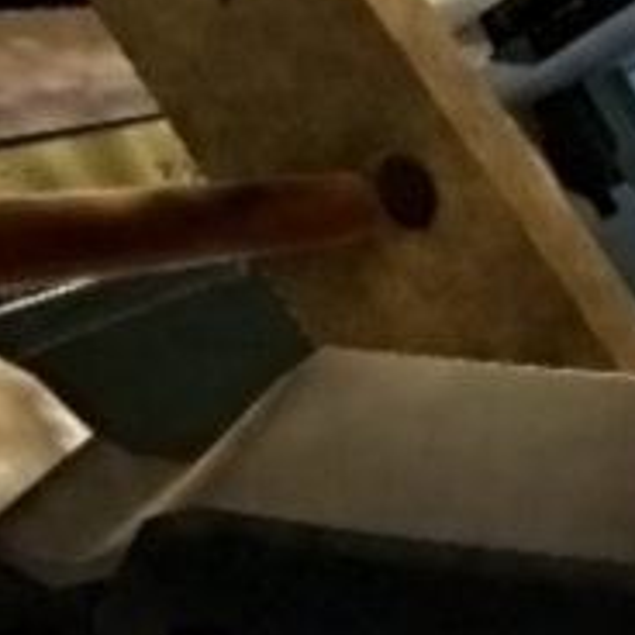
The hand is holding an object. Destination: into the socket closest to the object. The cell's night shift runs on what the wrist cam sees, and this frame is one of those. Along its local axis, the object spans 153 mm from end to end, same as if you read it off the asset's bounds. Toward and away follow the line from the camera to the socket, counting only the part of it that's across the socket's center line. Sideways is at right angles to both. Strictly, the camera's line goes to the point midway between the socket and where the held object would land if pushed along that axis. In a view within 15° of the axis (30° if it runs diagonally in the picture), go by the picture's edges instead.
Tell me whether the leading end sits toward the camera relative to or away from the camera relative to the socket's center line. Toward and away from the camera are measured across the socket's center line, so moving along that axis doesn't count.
away
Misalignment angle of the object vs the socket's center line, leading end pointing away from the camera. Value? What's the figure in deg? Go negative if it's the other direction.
-4
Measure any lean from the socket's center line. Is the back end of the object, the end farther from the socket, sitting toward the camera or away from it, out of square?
Away from it
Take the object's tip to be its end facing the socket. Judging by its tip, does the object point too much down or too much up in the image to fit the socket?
down
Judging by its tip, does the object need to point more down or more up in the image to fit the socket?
up
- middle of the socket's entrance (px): (393, 197)
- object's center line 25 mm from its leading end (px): (266, 218)
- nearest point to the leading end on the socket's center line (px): (386, 200)
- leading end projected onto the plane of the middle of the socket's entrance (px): (361, 203)
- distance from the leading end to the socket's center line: 5 mm
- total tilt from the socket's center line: 7°
